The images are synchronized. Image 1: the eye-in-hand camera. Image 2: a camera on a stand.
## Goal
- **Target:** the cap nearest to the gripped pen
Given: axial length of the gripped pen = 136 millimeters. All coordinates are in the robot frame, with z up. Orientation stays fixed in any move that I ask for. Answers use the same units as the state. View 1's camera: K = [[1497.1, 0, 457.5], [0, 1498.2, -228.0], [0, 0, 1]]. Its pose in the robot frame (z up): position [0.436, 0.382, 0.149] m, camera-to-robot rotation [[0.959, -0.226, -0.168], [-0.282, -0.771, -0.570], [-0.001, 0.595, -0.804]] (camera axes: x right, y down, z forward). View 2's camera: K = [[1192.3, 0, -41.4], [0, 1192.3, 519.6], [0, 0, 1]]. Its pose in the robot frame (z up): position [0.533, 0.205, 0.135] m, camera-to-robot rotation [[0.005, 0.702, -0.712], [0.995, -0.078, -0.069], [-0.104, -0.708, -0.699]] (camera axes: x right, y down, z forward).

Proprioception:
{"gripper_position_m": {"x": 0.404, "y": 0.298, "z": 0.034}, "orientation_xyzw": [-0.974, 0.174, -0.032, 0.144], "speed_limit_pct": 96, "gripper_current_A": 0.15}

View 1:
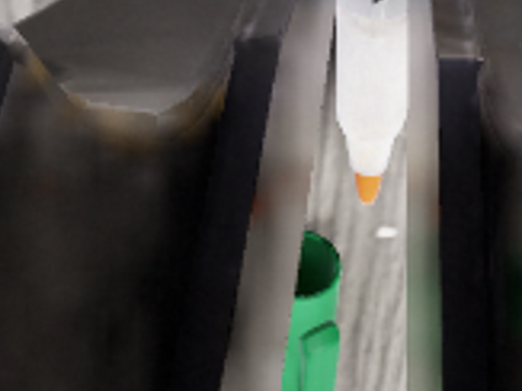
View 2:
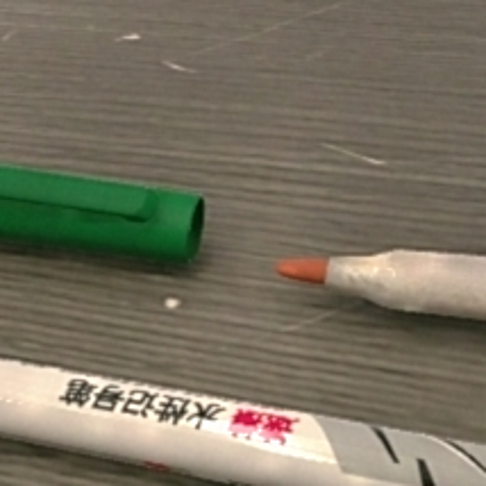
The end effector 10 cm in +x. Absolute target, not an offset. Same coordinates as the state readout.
{"x": 0.504, "y": 0.298, "z": 0.034}
